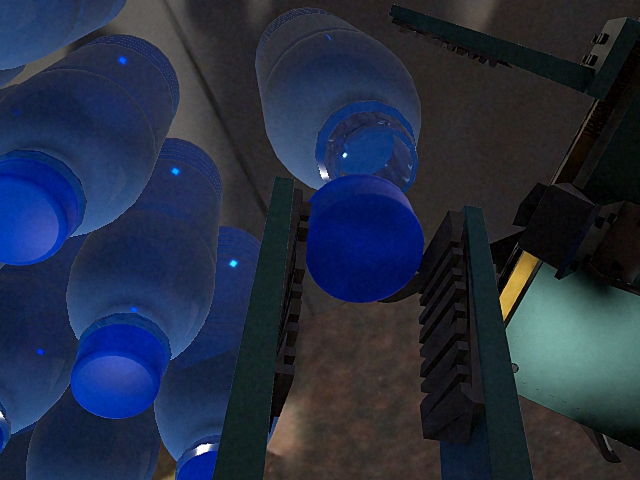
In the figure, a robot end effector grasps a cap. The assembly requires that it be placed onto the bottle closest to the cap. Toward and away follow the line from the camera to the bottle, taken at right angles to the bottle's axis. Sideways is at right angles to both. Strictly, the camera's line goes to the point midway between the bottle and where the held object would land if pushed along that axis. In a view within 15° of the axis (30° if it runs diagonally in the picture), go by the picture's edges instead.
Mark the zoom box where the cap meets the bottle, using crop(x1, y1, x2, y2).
crop(240, 50, 520, 330)
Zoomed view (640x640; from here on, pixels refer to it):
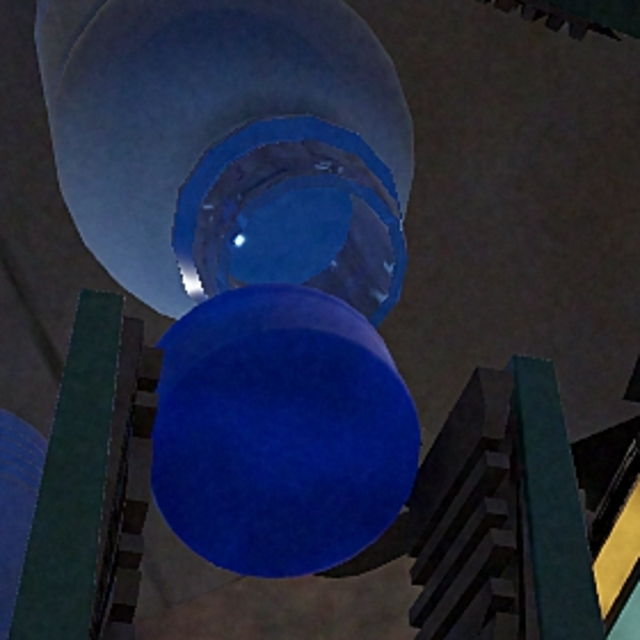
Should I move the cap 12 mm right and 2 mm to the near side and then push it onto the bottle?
Yes. It's already straight, so go ahead.
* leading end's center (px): (266, 408)
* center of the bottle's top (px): (313, 268)
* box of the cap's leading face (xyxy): [134, 283, 396, 523]
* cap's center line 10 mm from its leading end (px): (282, 449)
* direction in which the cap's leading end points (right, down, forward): [-0.11, -0.44, 0.89]
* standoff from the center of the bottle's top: 25 mm
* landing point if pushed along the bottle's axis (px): (231, 327)
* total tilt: 1 degree
